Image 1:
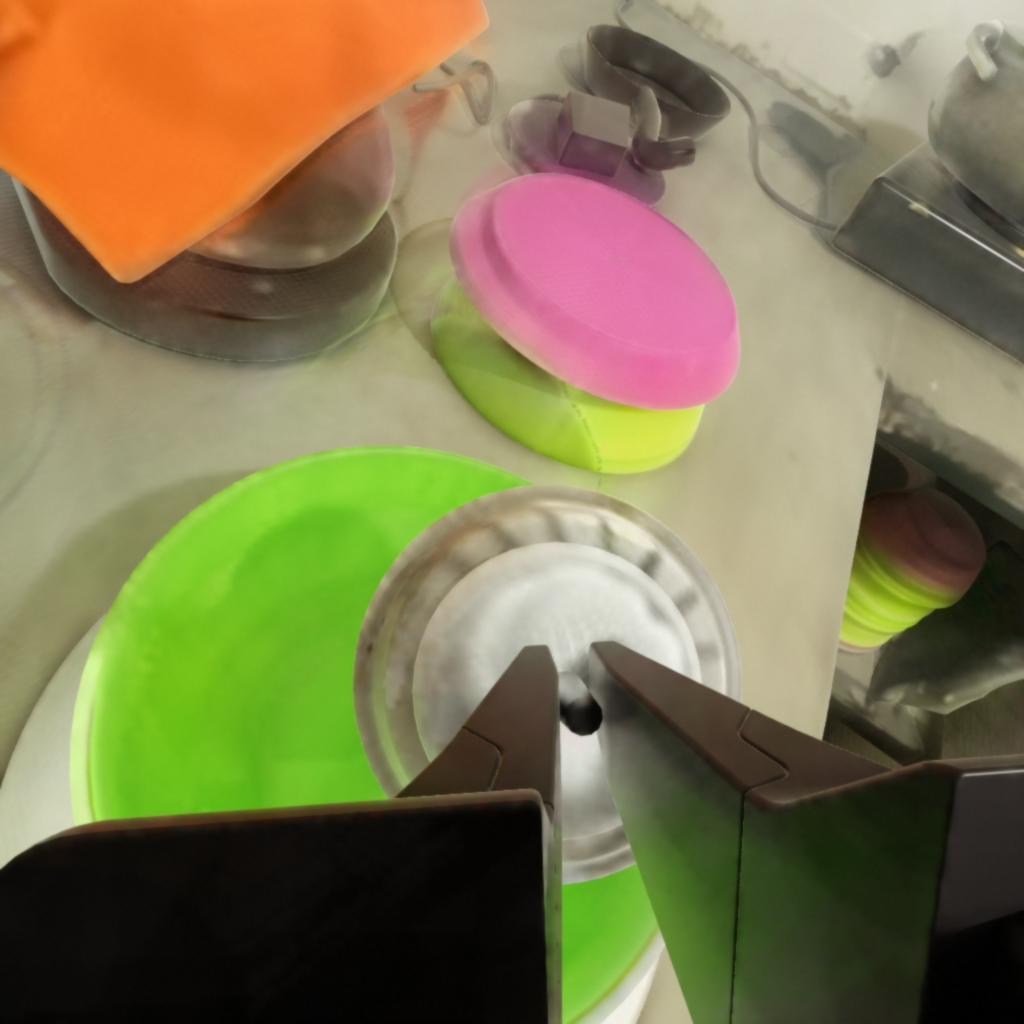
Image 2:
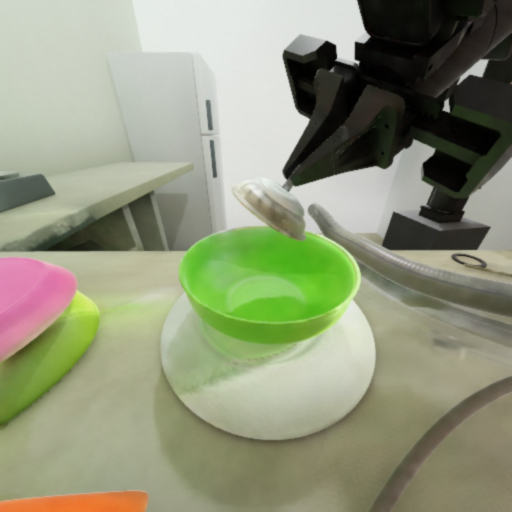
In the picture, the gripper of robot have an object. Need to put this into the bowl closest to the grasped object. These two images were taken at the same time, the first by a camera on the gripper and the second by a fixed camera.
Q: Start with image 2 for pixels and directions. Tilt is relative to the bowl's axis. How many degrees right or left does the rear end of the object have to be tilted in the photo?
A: 33° left.
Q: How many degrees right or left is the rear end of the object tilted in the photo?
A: 33° right.
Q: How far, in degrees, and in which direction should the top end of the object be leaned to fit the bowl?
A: 33° to the left
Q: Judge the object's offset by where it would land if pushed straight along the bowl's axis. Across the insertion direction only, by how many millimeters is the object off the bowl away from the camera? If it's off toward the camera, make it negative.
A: +18 mm
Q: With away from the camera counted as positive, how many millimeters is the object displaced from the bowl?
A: 18 mm
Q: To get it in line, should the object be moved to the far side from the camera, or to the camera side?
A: To the camera side, 18 mm.
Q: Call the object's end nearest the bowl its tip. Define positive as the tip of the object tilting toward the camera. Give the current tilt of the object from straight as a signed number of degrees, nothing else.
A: 3
